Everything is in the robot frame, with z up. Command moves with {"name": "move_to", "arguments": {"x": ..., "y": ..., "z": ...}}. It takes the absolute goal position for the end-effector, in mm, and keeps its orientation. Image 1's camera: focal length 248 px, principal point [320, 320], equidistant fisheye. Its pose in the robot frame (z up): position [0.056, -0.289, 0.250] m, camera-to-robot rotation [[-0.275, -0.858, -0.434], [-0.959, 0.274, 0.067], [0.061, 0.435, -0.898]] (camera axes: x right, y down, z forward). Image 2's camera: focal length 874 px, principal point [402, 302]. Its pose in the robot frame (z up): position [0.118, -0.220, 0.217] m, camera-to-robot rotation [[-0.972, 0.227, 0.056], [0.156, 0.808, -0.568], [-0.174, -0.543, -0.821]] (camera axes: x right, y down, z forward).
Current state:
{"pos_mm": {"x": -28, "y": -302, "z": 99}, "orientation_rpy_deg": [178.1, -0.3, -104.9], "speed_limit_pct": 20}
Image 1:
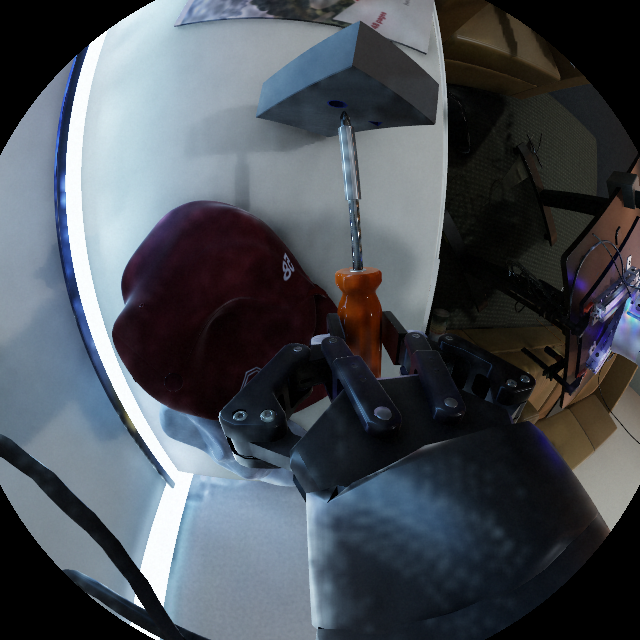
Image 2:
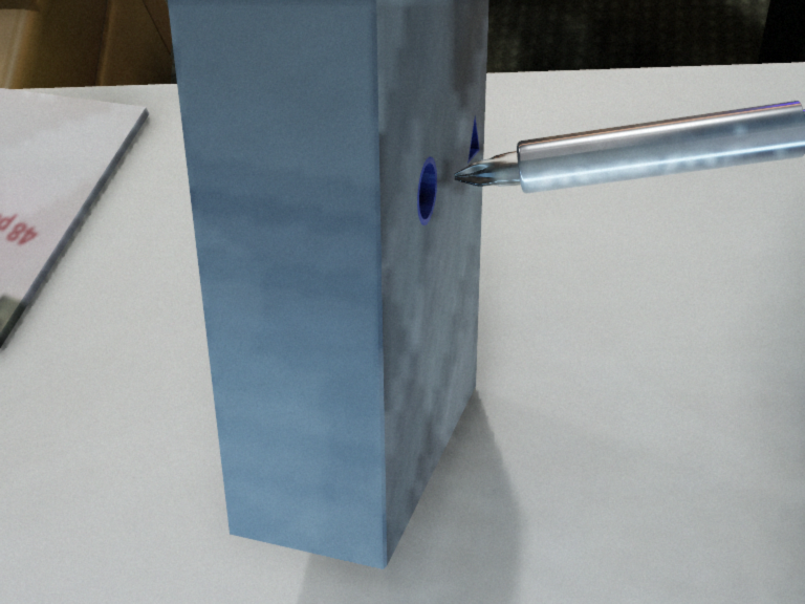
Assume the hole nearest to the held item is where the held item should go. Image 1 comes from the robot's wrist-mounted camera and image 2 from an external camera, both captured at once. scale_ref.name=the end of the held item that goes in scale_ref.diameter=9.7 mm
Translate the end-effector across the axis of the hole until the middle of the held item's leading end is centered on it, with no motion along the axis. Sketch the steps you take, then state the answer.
Now at {"x": -28, "y": -302, "z": 99}
Move by {"x": 2, "y": 4, "z": 1}
x: -28 + 2 = -26
y: -302 + 4 = -298
z: 99 + 1 = 100
Answer: {"name": "move_to", "arguments": {"x": -26, "y": -298, "z": 100}}
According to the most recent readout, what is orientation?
[178.1, -0.3, -104.9]
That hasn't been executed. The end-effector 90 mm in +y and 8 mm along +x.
{"name": "move_to", "arguments": {"x": -20, "y": -212, "z": 99}}
